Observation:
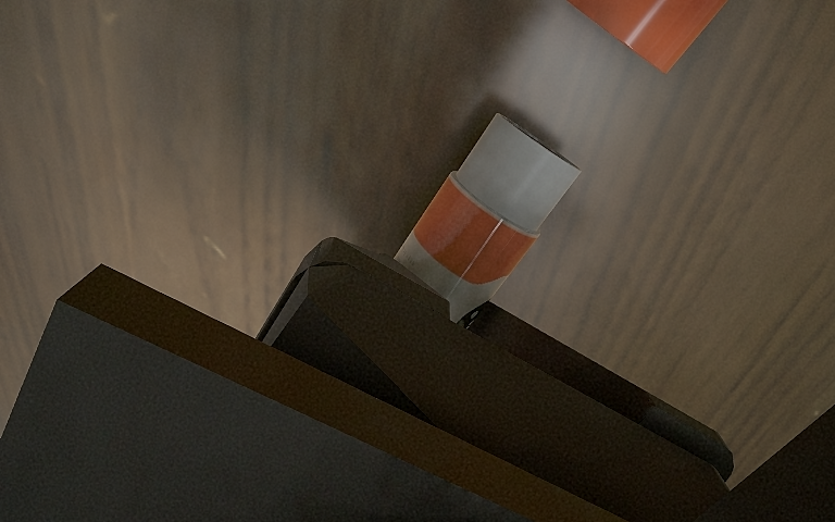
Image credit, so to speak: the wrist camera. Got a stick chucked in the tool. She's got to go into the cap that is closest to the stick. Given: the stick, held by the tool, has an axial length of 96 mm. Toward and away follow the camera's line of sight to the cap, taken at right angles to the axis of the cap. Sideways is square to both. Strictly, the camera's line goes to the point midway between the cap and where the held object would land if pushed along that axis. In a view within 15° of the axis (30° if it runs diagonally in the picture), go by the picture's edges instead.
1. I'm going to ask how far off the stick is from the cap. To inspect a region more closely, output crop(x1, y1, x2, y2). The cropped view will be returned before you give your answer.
crop(340, 0, 810, 470)
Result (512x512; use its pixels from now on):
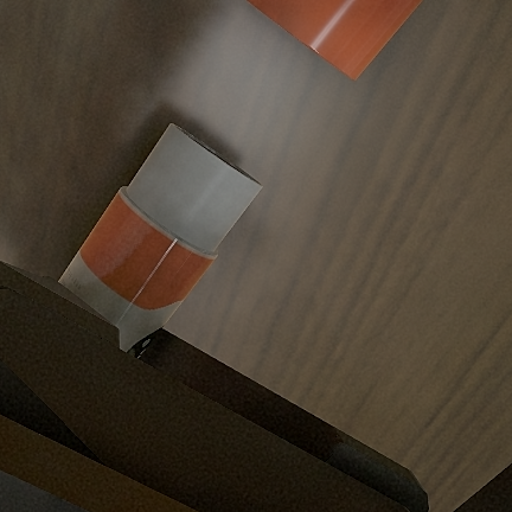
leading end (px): (217, 154)
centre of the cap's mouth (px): (297, 37)
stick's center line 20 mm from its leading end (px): (163, 228)
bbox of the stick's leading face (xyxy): [171, 122, 263, 186]
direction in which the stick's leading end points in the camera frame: [0.53, -0.78, -0.33]
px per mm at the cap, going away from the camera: 0.1
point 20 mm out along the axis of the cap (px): (230, 124)
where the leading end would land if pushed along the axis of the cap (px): (304, 42)
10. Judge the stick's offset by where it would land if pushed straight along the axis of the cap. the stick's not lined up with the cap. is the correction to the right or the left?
to the left
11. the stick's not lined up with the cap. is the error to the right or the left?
to the right
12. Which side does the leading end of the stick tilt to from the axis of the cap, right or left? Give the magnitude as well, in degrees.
left, 3°
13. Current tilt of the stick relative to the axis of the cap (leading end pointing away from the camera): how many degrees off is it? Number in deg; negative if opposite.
+10
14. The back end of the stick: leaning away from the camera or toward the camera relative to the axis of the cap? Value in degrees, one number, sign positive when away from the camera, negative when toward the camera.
-10
